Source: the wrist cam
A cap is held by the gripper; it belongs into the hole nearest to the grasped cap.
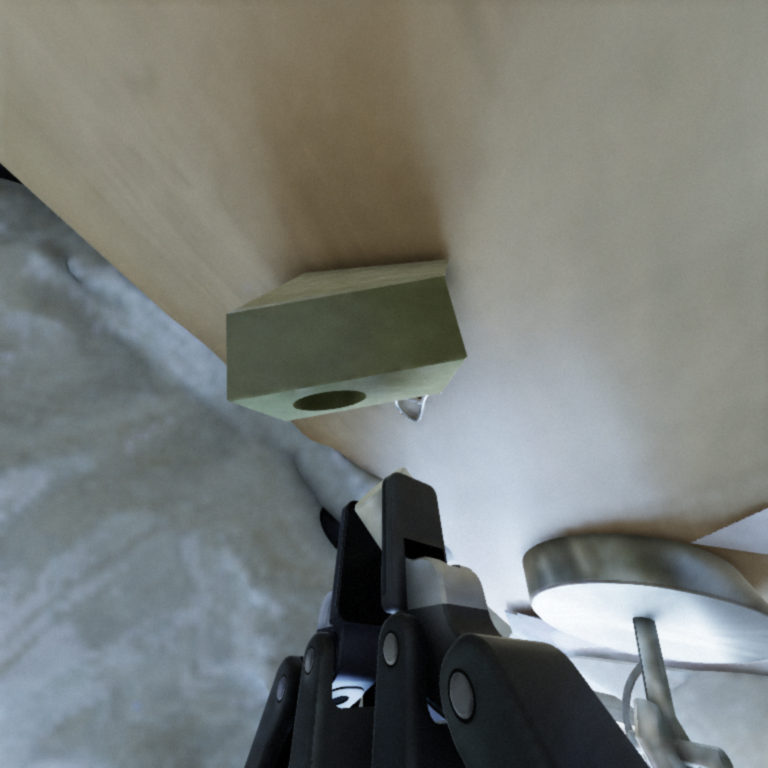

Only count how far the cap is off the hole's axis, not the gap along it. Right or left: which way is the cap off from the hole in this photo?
It's off to the right.
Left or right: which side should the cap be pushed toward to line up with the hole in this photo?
left
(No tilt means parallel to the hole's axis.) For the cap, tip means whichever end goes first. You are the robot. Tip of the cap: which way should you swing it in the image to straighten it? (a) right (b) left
a
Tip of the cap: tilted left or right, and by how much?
Left by 27°
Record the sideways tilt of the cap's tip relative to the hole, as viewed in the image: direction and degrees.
Left, 27°
